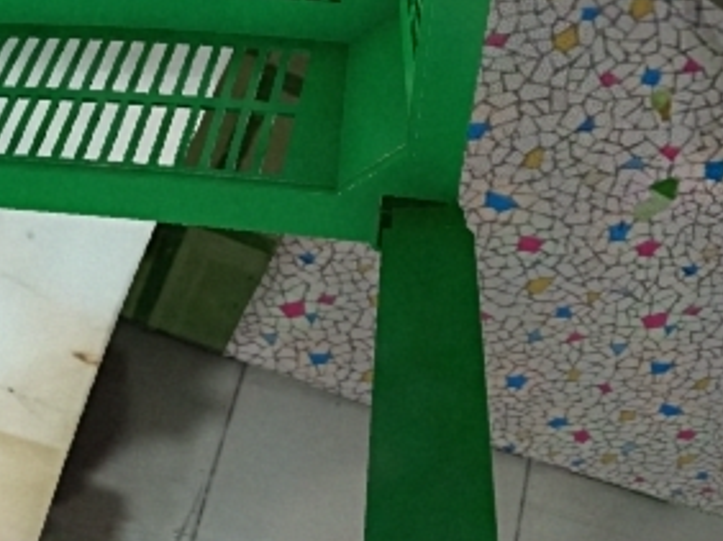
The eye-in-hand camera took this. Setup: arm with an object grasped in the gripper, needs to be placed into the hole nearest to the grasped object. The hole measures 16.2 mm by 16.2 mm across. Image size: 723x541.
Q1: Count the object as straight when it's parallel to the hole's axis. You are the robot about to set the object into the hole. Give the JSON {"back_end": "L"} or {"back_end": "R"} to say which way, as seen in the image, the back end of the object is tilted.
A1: {"back_end": "R"}
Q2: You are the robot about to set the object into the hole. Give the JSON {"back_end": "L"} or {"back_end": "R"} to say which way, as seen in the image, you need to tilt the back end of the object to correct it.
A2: {"back_end": "L"}
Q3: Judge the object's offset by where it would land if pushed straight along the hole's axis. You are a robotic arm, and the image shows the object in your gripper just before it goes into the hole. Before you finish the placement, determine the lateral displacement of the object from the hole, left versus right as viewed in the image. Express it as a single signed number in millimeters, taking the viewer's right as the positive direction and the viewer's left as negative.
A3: +3.9 mm
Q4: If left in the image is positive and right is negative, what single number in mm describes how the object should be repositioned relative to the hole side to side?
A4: +3.9 mm
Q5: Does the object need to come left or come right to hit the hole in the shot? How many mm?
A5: Left, 3.9 mm
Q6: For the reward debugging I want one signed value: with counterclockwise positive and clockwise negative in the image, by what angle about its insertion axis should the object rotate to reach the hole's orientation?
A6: -8.3°
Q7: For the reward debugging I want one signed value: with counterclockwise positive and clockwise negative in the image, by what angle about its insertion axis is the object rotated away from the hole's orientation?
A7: 8.3°
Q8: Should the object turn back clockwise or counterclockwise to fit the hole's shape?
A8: clockwise
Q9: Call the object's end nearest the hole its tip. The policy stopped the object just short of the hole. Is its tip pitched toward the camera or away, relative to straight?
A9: Its tip is pitched away from the camera.
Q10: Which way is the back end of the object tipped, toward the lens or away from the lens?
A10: Toward the lens
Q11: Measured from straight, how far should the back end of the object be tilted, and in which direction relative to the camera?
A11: 9.9°, away from the camera
